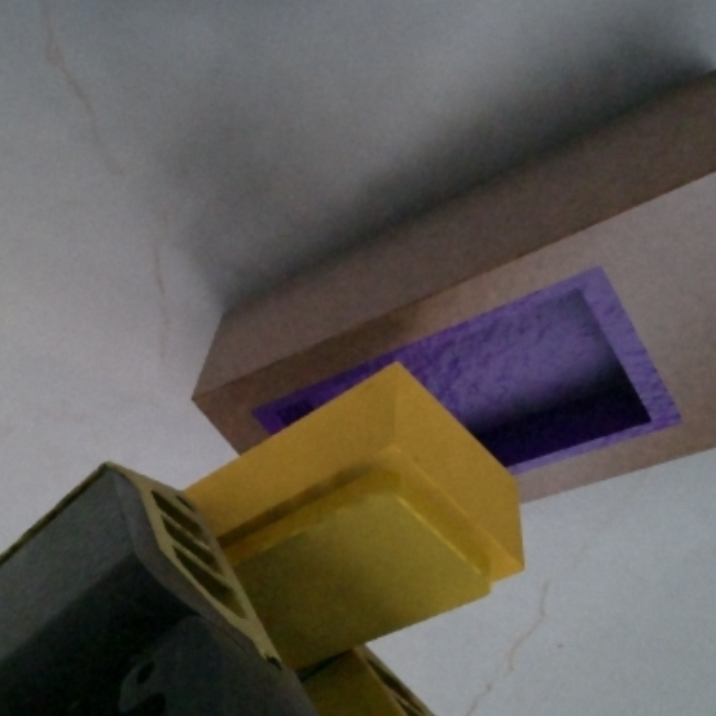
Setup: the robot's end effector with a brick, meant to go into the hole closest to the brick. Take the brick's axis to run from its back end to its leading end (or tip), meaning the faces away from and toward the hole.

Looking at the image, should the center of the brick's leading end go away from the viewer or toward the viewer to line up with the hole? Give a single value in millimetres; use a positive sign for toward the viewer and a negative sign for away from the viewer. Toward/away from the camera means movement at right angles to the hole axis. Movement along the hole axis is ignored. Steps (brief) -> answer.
Leading end at [313, 500], hole at [453, 416]
Gap along the axis ≈ 34.1 mm
Pushed straight in, it lands at [334, 383]
Its miss has a component of 21.3 px toward the viewer
Scale that way ≈ 3.64 px/mm
Offset = 21.3 / 3.64 = 5.9 mm
So: -5.9
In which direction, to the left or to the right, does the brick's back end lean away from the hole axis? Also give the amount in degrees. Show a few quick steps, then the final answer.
Leading end at [313, 500]
20 mm back along its center line: [299, 588]
If it were straight, that would be at [297, 588]
The difference has a component of 1.8 px to the right
At about 6.11 px/mm, that's 1.8 / 6.11 = 0.3 mm
Its back end leans asin(0.3 / 20) = 1° that way, so its leading end points to the left
So: 1° right
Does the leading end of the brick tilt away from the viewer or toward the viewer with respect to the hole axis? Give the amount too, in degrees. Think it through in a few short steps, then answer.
If it were straight, the brick would be seen about 47° from end-on
It's seen about 47° from end-on
Its back end leans 47 - 47 = 0°
So: 0°
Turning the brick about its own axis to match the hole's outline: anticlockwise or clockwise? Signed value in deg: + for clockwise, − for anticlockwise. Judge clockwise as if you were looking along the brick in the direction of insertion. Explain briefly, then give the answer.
Across its leading end, its midline runs from [252, 447] to [369, 549]
Matched to the hole, that would run from [264, 441] to [358, 553]
So it's rolled about 9° anticlockwise
So: 9
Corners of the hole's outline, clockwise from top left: [274, 411], [579, 287], [652, 421], [358, 514]
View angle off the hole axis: 41°
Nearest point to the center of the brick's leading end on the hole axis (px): [451, 539]
